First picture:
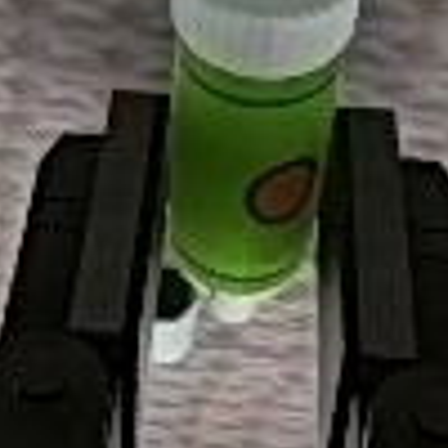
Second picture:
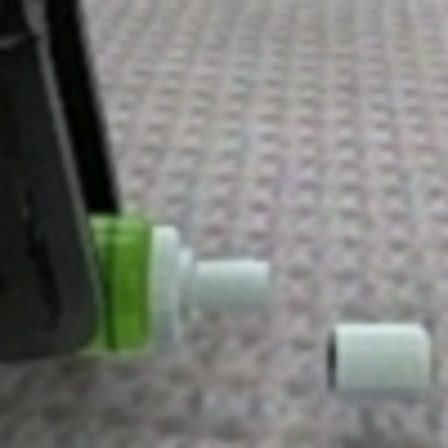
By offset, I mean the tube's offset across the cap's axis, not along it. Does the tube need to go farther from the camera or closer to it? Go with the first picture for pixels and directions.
Farther from the camera, by 5.4 mm.
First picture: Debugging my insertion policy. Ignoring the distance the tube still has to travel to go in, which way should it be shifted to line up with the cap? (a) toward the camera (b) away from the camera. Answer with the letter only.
b
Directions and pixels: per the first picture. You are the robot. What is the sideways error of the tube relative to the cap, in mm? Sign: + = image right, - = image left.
+9.2 mm
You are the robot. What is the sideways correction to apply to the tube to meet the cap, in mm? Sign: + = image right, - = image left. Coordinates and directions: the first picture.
-9.2 mm
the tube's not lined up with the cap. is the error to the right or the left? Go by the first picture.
to the right
